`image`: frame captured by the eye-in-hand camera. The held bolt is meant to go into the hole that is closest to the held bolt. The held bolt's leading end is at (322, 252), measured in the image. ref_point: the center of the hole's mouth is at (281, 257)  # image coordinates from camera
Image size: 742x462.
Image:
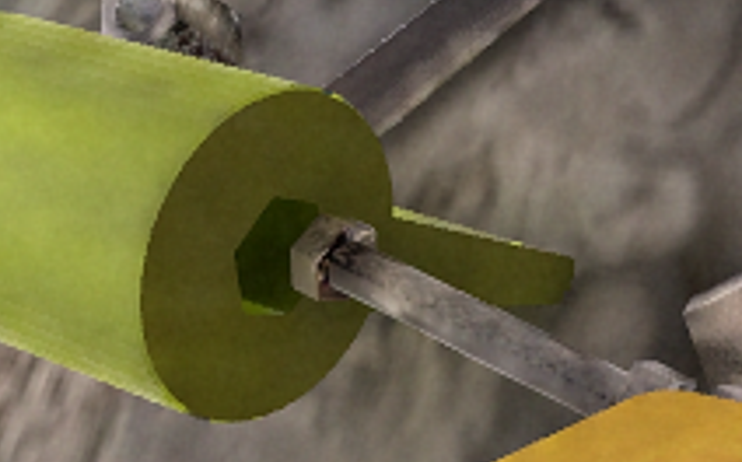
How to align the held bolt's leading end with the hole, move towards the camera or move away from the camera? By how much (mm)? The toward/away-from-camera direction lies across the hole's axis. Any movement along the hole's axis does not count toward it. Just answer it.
3.3 mm towards
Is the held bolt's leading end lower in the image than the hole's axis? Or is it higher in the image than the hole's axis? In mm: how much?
2.0 mm higher
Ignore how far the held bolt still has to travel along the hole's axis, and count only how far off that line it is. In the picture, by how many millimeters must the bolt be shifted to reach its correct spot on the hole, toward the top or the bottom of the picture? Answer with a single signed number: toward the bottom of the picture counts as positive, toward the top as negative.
+2.0 mm
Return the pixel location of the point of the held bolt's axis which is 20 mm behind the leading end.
(451, 316)
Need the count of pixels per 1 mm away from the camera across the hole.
5.8
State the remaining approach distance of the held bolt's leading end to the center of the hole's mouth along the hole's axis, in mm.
2.7 mm
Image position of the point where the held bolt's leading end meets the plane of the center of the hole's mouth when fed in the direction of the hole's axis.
(305, 246)
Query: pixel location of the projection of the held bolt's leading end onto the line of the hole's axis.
(299, 262)
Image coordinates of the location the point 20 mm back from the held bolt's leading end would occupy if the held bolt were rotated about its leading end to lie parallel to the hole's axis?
(459, 294)
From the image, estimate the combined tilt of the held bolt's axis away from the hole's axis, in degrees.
7.6
